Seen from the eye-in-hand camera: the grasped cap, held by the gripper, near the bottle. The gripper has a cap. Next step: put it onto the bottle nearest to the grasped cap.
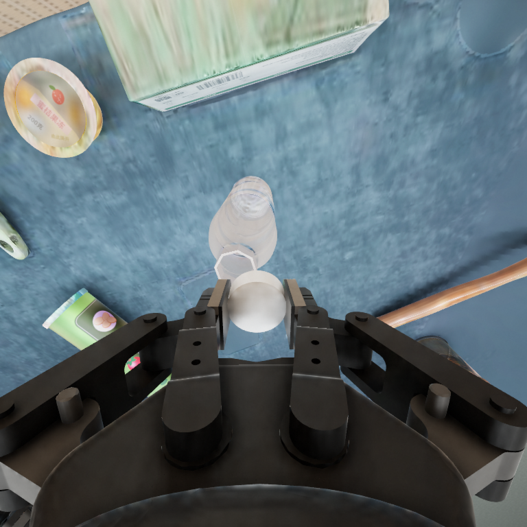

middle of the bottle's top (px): (235, 269)
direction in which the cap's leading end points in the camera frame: [-0.02, -0.40, 0.91]
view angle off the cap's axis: 30 deg
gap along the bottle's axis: 14.1 mm
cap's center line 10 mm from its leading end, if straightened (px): (256, 304)
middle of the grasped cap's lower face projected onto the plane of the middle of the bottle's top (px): (257, 283)
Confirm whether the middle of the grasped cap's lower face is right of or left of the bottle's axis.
right
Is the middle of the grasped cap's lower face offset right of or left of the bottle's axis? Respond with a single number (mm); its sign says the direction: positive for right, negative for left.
13.8
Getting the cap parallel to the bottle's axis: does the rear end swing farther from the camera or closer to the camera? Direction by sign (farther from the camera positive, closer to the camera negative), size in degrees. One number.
0
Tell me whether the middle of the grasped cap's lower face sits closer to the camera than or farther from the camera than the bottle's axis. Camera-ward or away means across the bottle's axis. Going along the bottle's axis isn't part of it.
farther
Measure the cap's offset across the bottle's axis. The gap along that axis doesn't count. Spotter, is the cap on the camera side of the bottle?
No
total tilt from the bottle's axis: 1 deg
